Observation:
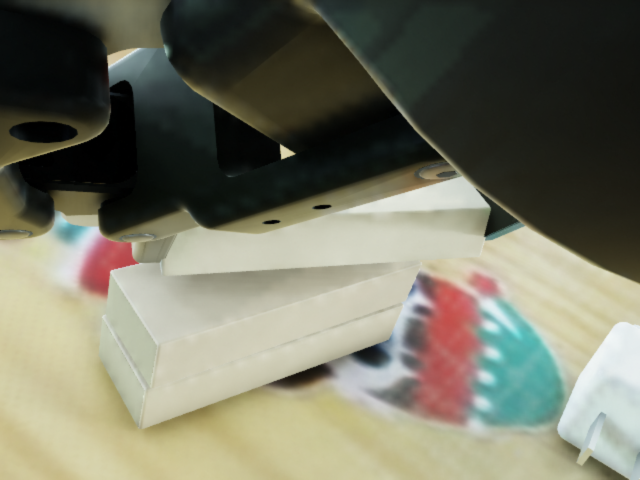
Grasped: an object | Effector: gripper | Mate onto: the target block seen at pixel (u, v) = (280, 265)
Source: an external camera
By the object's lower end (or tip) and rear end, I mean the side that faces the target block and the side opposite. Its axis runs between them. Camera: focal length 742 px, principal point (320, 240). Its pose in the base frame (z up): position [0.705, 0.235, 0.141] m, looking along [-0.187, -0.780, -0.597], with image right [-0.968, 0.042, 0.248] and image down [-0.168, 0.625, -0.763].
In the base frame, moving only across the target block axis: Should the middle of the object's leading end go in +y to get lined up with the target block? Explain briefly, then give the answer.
Move right ≈ -6.4 mm, along [-0.98, 0.20, 0.00]
Move away from the camera ≈ -5.7 mm, along [-0.20, -0.98, 0.00]
y: -6.4 × 0.2 + -5.7 × -0.98 = 4.3 mm
Answer: yes
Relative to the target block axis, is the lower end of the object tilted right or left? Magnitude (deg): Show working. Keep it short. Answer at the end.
Lower end at (317, 236)
10 mm back along its center line: (322, 200)
If it were straight, that would be at (327, 203)
The difference has a component of 6.3 px left
At about 4.33 px/mm, that's 6.3 / 4.33 = 1.5 mm
Its rear end leans asin(1.5 / 10) = 9° that way, so its lower end points right
Answer: right, 9°
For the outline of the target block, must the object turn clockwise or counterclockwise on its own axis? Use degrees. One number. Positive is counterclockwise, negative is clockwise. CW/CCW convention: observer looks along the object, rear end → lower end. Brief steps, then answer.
Across its lower end, its midline runs from (156, 244) to (459, 229)
Matched to the target block, that would run from (174, 280) to (429, 201)
So it's rolled about 22° clockwise
Answer: 22
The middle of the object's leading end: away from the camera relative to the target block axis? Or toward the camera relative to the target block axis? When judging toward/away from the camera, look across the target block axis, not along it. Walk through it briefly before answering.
Lower end at (317, 236), target block at (280, 265)
Gap along the axis ≈ 7.3 mm
Pushed straight on, it lands at (309, 259)
Its miss has a component of 14.9 px away from the camera
Scale that way ≈ 2.61 px/mm
Offset = 14.9 / 2.61 = 5.7 mm
Answer: away
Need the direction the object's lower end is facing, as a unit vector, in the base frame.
[-0.13, 0.09, -0.99]
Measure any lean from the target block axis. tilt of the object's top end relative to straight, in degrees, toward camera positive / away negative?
-3°
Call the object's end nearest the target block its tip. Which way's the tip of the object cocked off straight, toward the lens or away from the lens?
Toward
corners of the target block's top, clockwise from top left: (107, 268), (367, 207), (425, 263), (158, 347)
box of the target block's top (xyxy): [107, 207, 425, 347]
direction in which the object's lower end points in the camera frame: [-0.11, 0.83, 0.55]
